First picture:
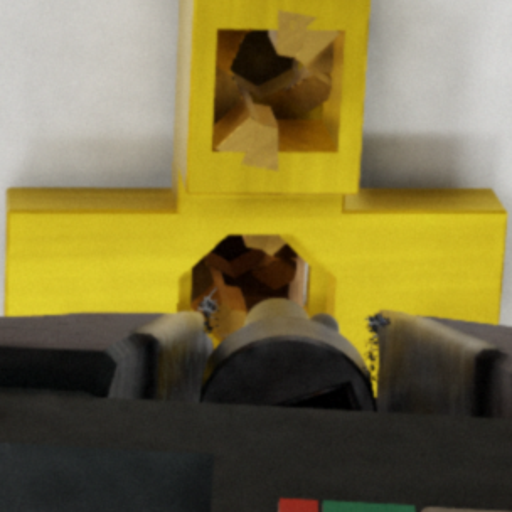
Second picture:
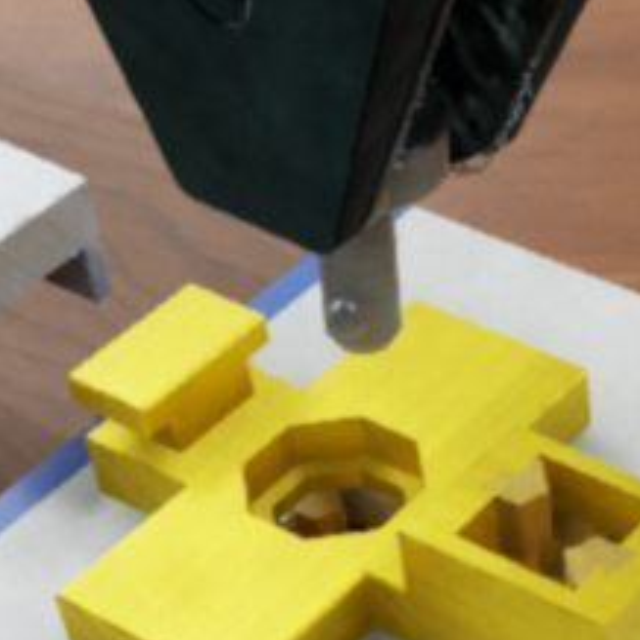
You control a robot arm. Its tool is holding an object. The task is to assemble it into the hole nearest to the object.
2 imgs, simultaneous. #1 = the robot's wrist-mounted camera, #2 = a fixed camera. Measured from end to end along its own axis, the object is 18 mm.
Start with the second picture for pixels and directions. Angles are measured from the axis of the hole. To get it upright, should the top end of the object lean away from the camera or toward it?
toward

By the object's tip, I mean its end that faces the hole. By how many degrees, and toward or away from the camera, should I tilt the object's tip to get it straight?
4 degrees, away from the camera.

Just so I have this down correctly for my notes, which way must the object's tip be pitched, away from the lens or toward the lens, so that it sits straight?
Away

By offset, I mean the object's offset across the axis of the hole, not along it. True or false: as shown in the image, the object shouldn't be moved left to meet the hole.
False

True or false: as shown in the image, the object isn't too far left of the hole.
True

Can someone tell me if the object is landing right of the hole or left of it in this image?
It's landing right of it.

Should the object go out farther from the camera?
Yes

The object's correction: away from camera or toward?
Away from the camera.

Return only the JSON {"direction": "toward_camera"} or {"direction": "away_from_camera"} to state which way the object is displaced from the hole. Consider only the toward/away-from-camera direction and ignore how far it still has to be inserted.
{"direction": "toward_camera"}

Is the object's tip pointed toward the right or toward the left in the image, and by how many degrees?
Toward the left, 3°

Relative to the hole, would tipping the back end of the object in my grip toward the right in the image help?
No
